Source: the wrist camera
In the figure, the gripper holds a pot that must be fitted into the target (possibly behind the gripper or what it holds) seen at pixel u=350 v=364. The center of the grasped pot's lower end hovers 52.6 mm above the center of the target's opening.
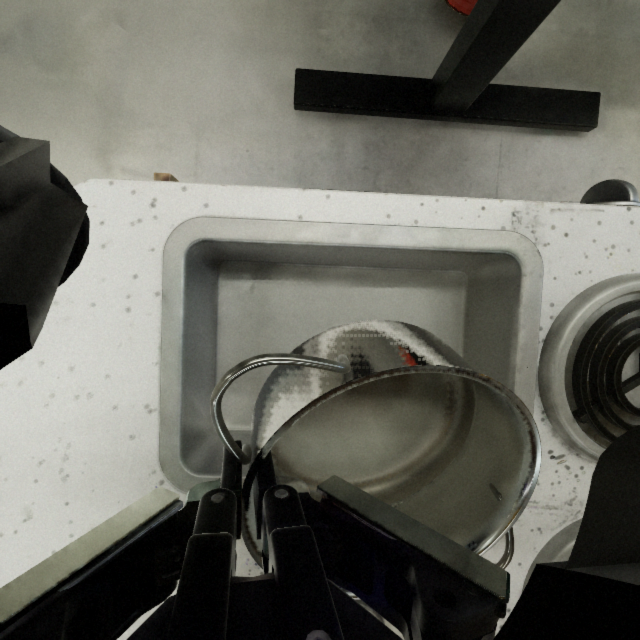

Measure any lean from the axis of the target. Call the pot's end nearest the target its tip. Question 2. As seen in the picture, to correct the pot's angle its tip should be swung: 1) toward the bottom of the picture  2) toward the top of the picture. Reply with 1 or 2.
1
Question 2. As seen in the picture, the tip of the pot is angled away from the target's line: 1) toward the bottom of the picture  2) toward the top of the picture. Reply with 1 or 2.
2
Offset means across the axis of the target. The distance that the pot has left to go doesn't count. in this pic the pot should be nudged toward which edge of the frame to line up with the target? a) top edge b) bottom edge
a
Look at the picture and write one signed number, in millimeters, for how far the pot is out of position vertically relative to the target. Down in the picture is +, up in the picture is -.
+16.9 mm
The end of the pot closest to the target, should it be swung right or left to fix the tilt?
It should be swung right.
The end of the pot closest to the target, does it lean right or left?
It leans left.
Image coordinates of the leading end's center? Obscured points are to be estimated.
(359, 410)
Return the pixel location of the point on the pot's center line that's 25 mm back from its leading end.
(372, 441)
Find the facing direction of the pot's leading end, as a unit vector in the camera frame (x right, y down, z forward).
[-0.17, -0.41, 0.90]
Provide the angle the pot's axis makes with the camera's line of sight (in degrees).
39
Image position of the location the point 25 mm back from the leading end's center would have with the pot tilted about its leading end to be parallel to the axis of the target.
(365, 424)
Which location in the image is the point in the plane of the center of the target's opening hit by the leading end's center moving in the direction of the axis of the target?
(349, 388)
